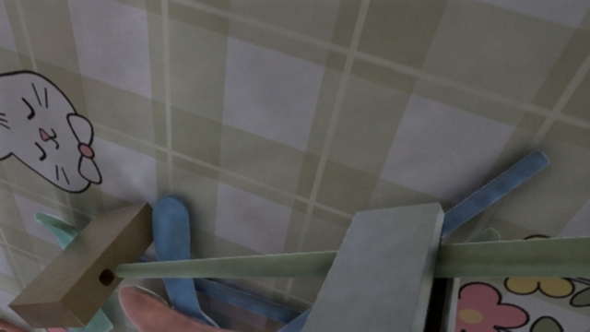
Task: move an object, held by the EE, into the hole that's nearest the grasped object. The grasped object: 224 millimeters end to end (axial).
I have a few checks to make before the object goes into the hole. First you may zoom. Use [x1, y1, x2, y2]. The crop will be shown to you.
[60, 210, 160, 310]
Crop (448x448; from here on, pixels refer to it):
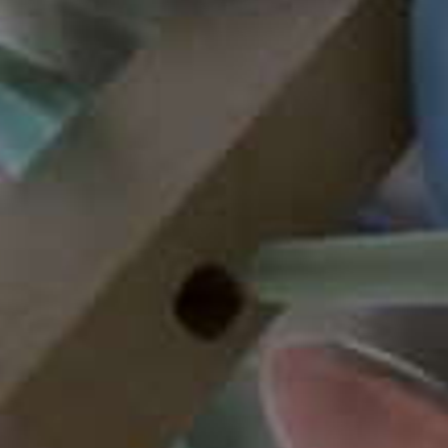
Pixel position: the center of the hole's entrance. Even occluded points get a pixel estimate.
(208, 302)
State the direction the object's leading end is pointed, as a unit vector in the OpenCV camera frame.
[-0.81, 0.15, 0.56]
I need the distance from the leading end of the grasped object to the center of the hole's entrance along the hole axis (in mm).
5 mm
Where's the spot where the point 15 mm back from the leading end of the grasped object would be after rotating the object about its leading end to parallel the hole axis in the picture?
(369, 259)
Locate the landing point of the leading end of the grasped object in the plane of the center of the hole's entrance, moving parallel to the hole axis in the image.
(229, 277)
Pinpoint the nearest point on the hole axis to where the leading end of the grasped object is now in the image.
(243, 298)
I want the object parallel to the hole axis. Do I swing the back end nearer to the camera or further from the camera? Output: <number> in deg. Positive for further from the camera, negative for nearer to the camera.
3.0
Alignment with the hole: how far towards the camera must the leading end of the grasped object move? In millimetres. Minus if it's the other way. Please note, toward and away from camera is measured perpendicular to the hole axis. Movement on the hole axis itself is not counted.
2
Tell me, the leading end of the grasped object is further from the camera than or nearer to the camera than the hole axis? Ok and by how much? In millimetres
Further, 2 mm
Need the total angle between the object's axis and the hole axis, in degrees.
4.4 degrees
